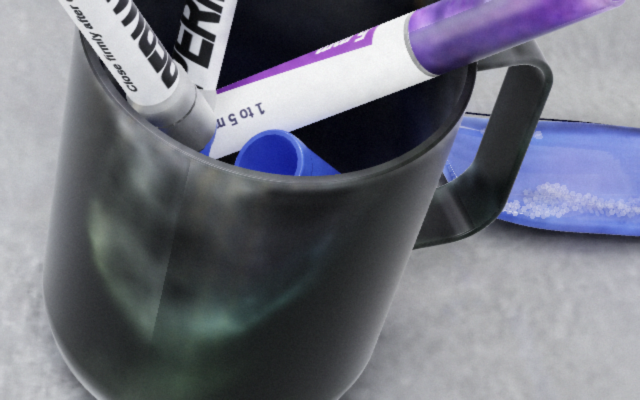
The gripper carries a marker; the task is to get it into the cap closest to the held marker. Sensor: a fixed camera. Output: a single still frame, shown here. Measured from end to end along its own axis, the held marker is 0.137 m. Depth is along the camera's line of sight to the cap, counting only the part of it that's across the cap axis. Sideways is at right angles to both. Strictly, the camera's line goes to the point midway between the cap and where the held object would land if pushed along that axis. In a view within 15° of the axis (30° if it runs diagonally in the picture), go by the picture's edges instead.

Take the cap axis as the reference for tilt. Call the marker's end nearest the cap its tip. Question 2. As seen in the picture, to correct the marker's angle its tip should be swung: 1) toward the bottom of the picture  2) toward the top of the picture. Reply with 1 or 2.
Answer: 2
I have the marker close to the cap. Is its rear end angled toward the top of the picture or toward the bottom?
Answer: Top
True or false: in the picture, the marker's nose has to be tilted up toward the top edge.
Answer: True
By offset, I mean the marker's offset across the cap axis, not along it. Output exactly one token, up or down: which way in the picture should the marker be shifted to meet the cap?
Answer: up
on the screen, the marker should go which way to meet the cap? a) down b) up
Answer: b
